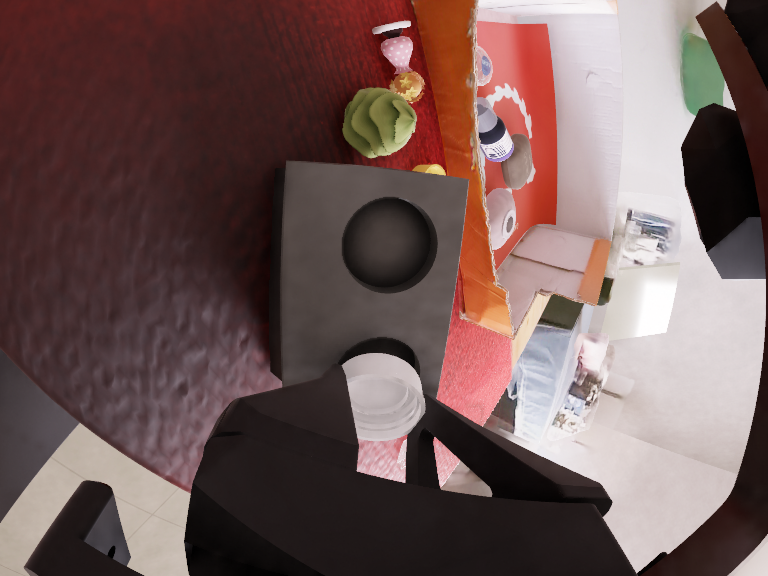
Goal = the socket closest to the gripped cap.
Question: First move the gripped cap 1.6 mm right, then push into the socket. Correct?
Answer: Not yet. Tilt the gripped cap's rear end 14 degrees right and 7 degrees to the near side, pivoting on its leading end. Then make that move, and slide it straight in.
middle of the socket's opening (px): (378, 376)
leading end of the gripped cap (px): (376, 385)
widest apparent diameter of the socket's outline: 86 px
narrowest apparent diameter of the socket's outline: 72 px
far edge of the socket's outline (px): (388, 409)
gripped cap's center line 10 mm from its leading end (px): (376, 403)
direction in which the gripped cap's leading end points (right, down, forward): [0.02, -0.43, 0.90]
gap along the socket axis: 6.2 mm
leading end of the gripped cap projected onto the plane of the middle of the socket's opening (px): (374, 377)
